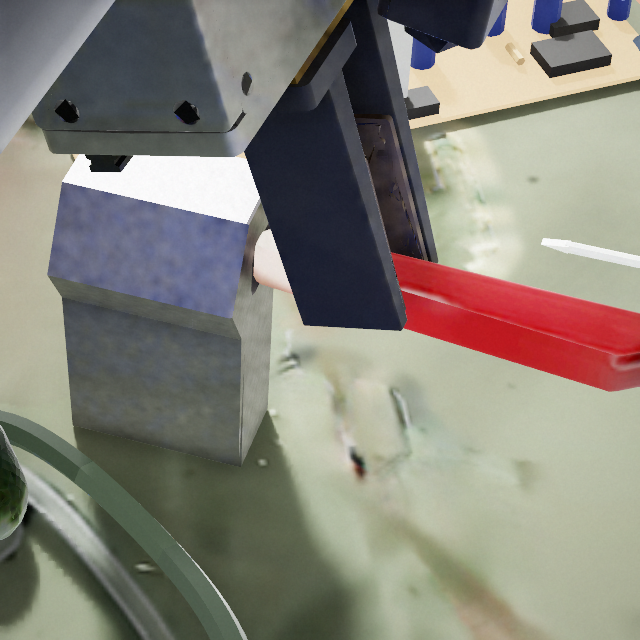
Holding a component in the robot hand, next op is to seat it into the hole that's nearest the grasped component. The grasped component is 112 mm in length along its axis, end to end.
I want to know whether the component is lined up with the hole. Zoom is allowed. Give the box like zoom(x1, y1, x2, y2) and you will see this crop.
zoom(190, 80, 470, 360)
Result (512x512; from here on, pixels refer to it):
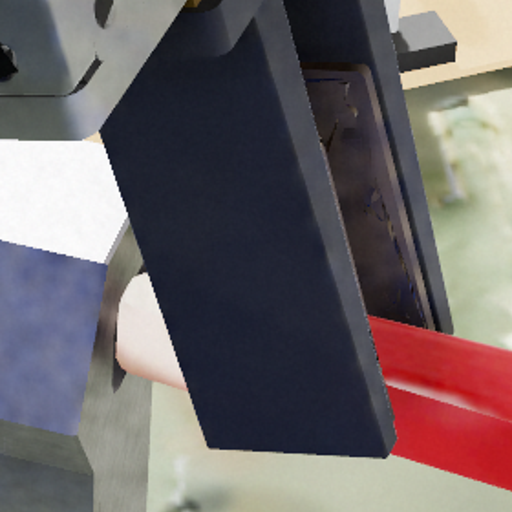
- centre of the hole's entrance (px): [130, 326]
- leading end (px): [120, 317]
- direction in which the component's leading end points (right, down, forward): [-0.95, -0.25, 0.18]
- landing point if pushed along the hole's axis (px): [118, 317]
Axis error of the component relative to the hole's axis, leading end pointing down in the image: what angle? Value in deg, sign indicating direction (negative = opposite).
-1
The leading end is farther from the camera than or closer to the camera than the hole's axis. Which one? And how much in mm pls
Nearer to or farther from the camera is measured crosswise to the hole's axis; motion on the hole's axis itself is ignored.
closer, 9.0 mm
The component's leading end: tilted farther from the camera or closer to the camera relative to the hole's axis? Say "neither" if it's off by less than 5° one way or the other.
neither
